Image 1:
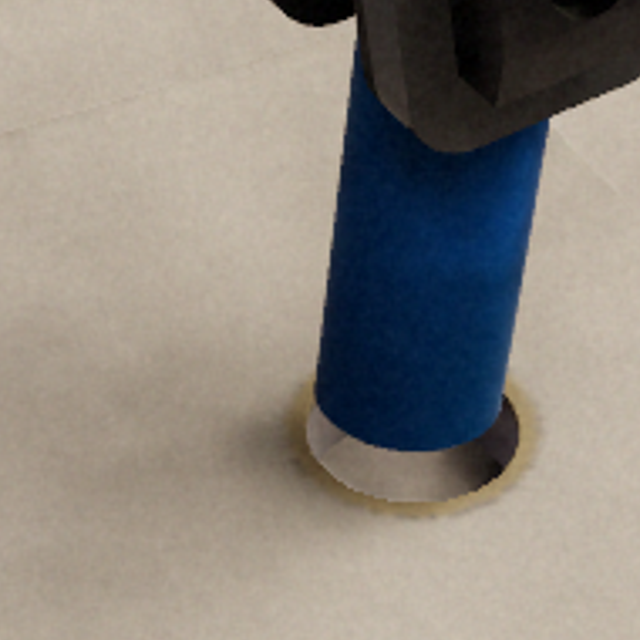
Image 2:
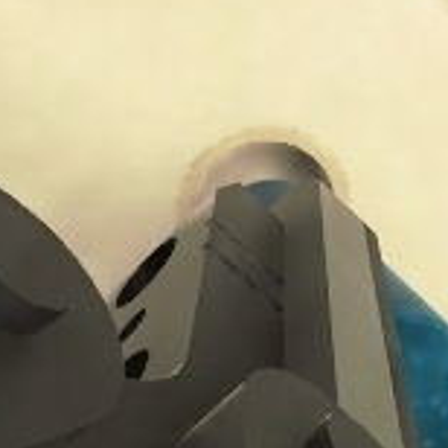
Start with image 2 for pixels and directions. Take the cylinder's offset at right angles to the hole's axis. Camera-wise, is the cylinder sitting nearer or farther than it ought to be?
farther

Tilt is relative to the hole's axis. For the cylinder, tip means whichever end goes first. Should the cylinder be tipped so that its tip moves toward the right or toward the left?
Its tip should move toward the right.

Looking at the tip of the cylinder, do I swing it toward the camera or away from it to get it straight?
Toward

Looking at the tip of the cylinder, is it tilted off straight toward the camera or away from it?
Away

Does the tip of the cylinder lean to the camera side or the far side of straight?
It leans to the far side, by 7.8°.
